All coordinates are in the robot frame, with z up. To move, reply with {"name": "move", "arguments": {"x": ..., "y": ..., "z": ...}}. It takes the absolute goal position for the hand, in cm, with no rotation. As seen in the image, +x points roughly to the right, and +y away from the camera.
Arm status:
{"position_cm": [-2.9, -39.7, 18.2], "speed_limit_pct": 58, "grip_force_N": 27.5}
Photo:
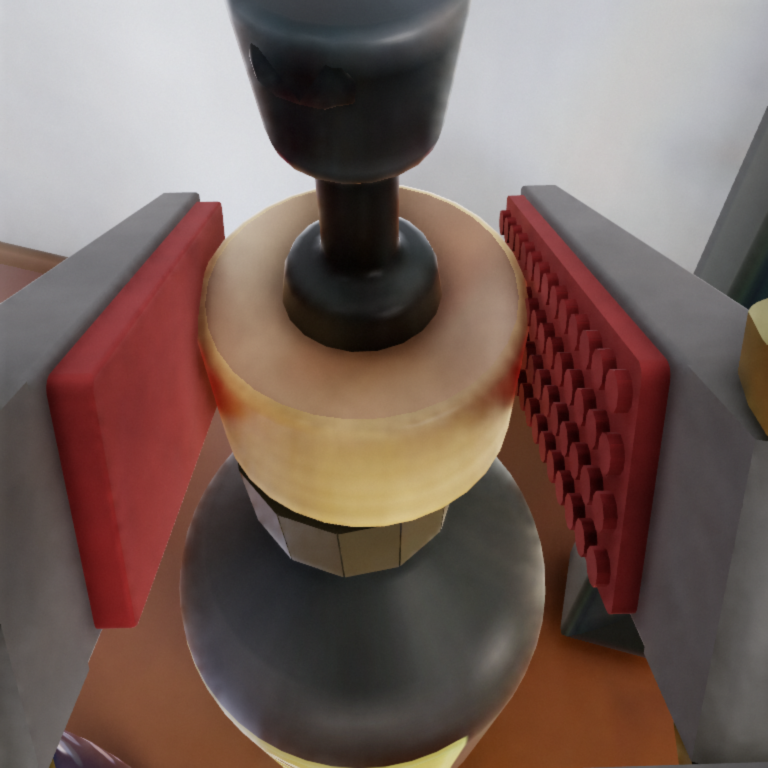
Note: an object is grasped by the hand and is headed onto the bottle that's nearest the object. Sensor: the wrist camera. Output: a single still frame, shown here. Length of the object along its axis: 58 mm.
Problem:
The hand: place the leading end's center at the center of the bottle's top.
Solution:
{"name": "move", "arguments": {"x": -3.2, "y": -39.7, "z": 17.7}}
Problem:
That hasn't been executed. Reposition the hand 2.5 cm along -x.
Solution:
{"name": "move", "arguments": {"x": -5.4, "y": -39.7, "z": 18.2}}
